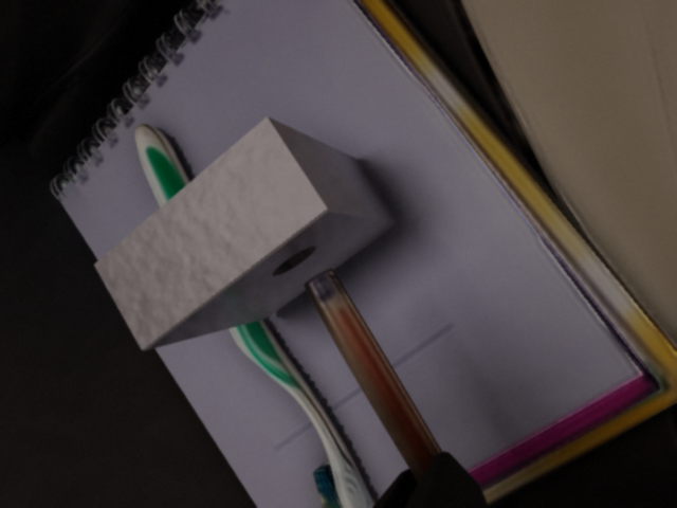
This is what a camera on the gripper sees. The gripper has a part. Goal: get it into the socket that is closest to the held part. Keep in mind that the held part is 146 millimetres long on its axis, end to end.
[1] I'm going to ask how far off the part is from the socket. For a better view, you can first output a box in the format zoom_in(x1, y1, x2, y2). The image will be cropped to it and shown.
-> zoom_in(230, 220, 410, 400)
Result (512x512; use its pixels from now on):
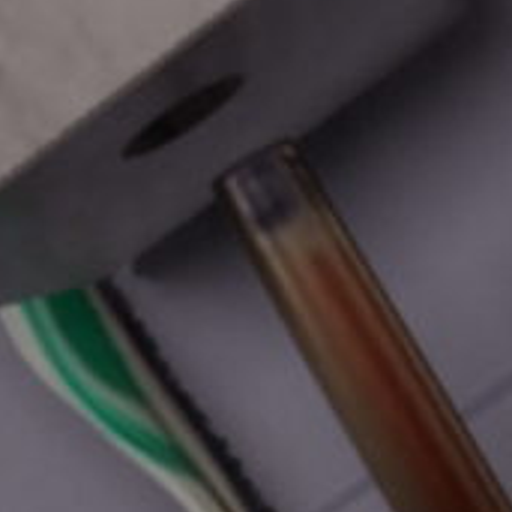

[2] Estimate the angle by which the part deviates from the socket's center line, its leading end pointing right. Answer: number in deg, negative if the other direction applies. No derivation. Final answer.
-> 2

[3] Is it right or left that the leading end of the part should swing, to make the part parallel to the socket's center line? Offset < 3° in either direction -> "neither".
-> neither

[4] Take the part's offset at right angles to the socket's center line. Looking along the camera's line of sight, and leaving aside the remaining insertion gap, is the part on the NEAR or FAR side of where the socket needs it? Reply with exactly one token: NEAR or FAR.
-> NEAR

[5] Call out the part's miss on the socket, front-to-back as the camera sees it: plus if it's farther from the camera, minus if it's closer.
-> -2.4 mm

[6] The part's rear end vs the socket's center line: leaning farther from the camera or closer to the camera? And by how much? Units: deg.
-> Closer, 1°
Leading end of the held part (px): (250, 162)
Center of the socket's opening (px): (183, 117)
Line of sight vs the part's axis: 79°
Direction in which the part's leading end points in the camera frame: [-0.51, -0.84, 0.20]
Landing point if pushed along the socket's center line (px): (207, 95)
